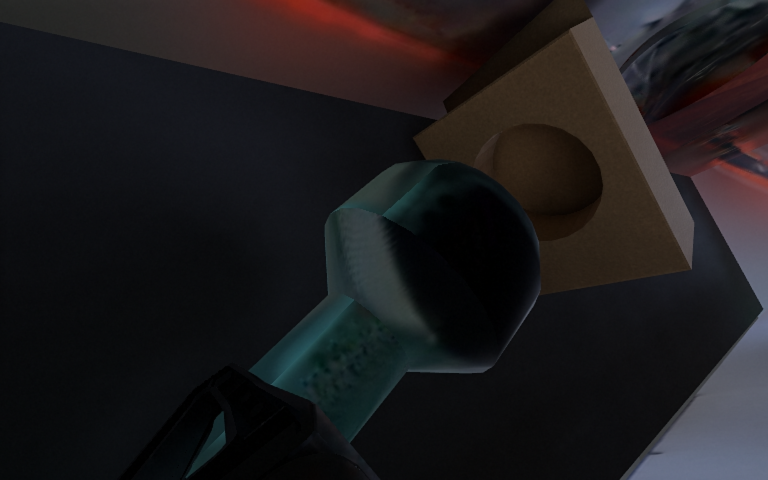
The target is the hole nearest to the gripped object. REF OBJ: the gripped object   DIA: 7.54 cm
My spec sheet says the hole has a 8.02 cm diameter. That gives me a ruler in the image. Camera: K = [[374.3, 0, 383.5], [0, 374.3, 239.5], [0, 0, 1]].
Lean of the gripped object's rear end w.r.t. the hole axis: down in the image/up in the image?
down
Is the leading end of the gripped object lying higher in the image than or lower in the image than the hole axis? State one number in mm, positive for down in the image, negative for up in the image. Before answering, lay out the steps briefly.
Leading end at (462, 229), hole at (530, 186)
Gap along the axis ≈ 108.0 mm
Pushed straight in, it lands at (541, 142)
Its miss has a component of 45.0 px up in the image
Scale that way ≈ 1.54 px/mm
Offset = 45.0 / 1.54 = 29.2 mm
=> -29.2
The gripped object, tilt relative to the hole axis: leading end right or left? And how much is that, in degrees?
6° right
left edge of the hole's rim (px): (472, 170)
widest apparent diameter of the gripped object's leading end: 166 px
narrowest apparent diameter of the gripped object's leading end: 103 px
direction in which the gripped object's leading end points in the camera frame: [0.64, -0.61, 0.47]
